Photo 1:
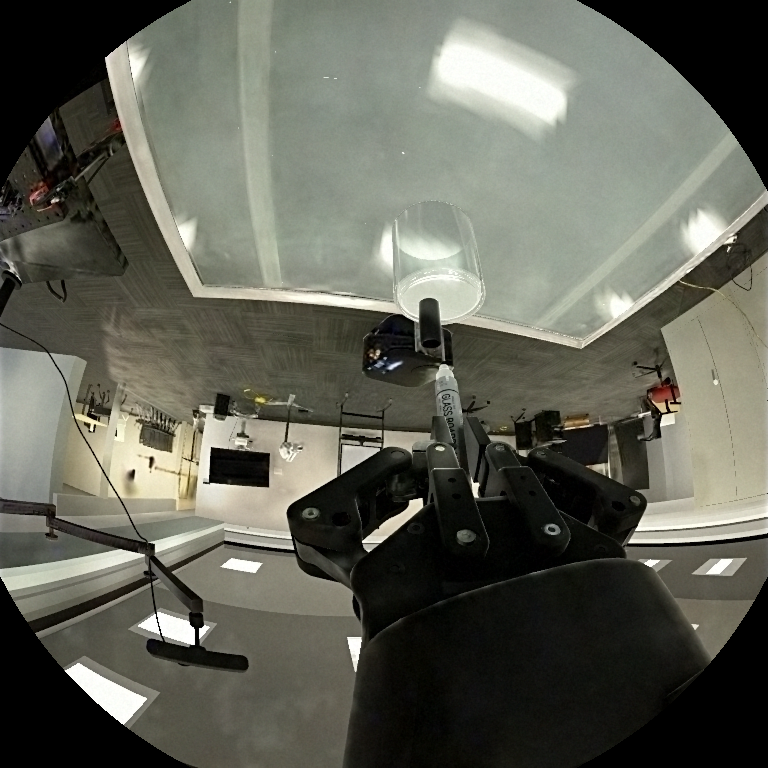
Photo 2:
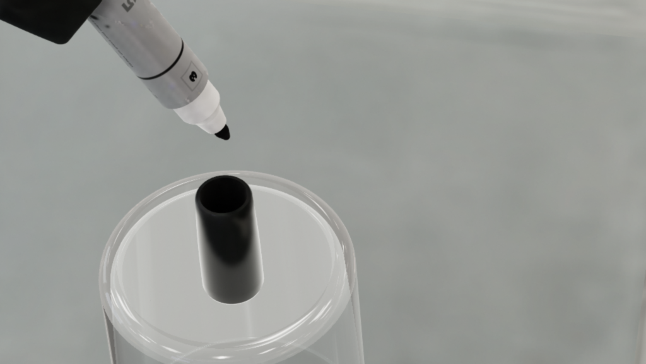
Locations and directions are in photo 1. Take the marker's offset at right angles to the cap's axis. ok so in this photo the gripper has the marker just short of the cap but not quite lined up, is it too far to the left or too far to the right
too far to the right
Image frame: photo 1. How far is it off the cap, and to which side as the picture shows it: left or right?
8.1 mm to the right
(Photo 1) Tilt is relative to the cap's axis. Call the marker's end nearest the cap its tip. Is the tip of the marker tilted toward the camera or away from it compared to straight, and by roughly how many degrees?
Away from the camera, 25.4°
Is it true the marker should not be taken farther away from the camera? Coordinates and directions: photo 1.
Yes
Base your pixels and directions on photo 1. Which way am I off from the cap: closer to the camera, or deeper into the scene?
Deeper into the scene.
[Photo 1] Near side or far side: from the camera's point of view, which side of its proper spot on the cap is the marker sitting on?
Far side
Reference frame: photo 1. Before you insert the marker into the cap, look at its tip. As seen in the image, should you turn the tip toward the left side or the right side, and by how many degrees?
The right side, 2.5 degrees
